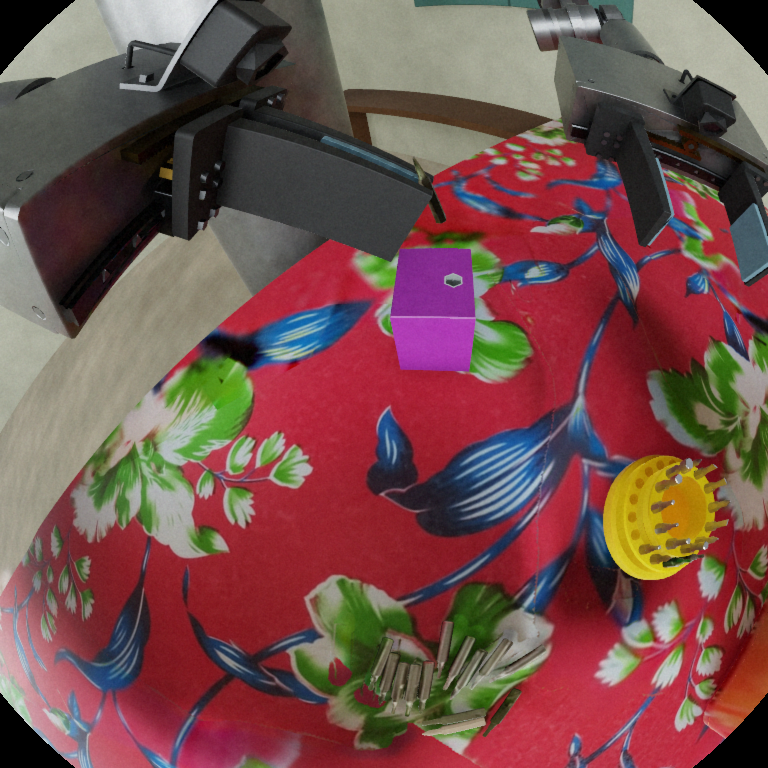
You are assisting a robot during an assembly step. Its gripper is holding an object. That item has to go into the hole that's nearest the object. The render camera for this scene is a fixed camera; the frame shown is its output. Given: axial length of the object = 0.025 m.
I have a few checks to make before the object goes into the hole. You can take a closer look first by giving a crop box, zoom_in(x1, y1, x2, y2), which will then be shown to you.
zoom_in(320, 110, 560, 350)
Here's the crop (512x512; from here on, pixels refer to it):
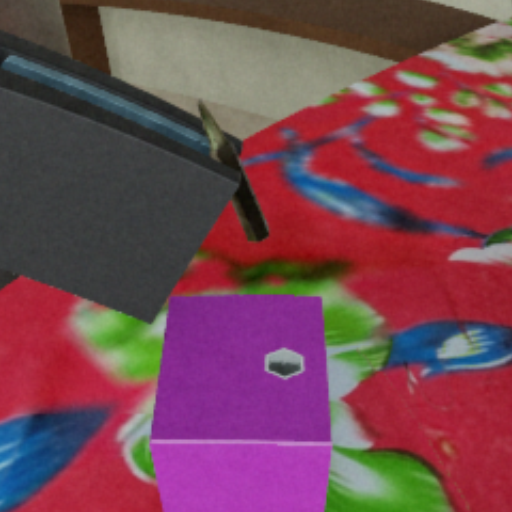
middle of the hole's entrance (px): x=284, y=363
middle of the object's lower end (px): x=259, y=236
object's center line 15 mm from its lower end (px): x=225, y=157
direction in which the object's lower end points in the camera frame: [0.43, 0.54, 0.72]
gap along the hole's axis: 31 mm
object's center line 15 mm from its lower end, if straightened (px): x=255, y=156
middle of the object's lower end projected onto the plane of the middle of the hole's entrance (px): x=263, y=371
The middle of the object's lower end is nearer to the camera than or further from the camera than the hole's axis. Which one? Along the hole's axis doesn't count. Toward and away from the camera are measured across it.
nearer
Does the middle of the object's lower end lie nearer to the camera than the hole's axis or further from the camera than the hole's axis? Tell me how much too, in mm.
nearer, 2 mm
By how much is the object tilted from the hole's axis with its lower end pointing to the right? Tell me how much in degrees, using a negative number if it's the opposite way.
17.9
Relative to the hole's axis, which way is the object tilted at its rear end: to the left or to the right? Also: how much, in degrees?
left, 17.9 degrees
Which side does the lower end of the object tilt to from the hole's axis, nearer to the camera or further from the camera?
nearer
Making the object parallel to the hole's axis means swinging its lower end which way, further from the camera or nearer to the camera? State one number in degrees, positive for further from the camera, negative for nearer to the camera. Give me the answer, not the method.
5.7
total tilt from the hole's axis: 18.8 degrees
